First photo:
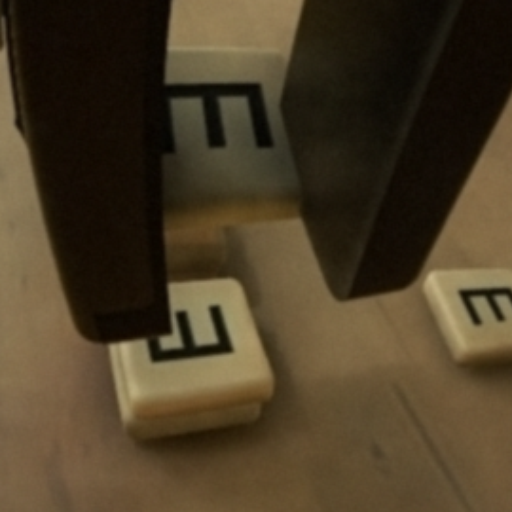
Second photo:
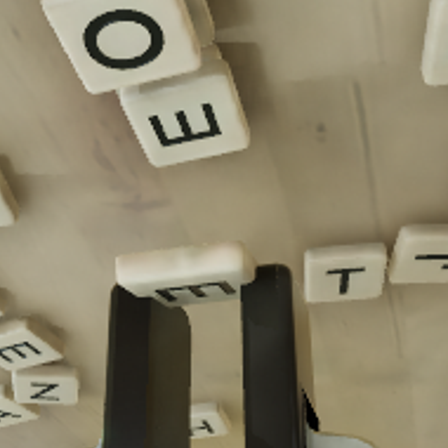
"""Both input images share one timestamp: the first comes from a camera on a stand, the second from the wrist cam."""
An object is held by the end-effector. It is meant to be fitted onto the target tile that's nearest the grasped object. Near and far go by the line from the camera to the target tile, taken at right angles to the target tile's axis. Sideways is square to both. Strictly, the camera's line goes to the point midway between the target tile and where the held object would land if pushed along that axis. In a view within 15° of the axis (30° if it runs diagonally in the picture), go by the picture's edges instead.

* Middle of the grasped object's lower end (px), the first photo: [205, 143]
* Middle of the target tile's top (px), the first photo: [189, 333]
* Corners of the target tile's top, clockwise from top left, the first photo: [111, 283], [239, 273], [279, 382], [131, 405]
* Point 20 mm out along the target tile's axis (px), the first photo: [195, 217]
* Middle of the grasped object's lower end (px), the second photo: [193, 263]
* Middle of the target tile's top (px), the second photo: [187, 125]
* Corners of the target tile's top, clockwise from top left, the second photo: [116, 99], [227, 73], [252, 150], [152, 171]
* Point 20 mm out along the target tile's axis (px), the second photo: [190, 216]
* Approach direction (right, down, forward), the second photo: [-0.04, -0.82, 0.57]
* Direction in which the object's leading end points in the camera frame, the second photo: [-0.06, -0.96, 0.28]
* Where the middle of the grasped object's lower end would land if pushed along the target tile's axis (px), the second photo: [188, 124]
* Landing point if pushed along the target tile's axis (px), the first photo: [191, 331]

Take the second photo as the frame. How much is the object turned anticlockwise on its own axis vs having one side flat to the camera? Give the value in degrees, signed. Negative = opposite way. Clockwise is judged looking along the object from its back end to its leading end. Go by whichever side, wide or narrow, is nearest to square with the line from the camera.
+14

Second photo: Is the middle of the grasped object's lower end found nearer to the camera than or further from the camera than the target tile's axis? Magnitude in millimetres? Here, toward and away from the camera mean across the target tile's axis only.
0 mm

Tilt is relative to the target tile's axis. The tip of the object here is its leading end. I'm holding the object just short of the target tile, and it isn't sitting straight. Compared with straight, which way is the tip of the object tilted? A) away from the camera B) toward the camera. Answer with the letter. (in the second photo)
B

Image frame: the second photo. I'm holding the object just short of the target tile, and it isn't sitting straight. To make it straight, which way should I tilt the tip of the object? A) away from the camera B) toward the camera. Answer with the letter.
A

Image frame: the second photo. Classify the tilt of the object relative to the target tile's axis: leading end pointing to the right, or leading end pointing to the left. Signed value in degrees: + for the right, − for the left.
-1
